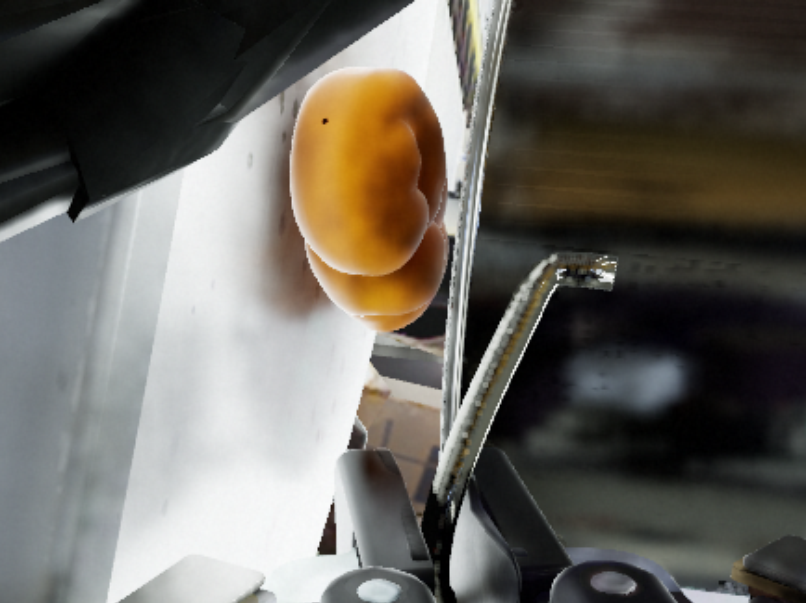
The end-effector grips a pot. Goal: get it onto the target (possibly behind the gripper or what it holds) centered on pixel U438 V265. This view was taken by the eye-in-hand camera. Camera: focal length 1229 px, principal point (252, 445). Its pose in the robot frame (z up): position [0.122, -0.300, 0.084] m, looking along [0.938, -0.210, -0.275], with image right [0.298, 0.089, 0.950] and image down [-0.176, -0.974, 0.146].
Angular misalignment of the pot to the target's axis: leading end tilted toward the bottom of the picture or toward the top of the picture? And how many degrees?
0°

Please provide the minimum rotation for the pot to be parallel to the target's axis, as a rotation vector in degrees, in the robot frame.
[0, 1, 0]

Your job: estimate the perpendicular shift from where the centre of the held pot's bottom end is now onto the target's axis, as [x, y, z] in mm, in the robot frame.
[3.9, -8.5, 0.0]

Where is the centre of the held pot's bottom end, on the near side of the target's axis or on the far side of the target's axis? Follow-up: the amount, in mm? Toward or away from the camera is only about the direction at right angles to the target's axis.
Can't tell exactly from this view: probably between 8.0 mm to the near side and 2.0 mm to the far side. I'd look again from closer, or from another side.

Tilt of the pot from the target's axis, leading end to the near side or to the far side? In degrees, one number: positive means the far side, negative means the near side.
1

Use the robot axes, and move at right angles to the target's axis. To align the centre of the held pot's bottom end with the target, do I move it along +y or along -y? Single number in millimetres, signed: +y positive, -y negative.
-8.5

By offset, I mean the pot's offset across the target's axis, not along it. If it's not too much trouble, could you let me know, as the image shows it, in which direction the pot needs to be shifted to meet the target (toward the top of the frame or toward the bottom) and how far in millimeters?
Toward the bottom of the frame, 8.3 mm
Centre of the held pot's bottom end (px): (512, 227)
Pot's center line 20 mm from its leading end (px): (625, 237)
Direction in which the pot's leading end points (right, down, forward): [-0.95, -0.14, 0.29]
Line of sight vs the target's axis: 81°
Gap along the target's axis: 13.0 mm
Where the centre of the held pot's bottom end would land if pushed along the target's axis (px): (441, 220)
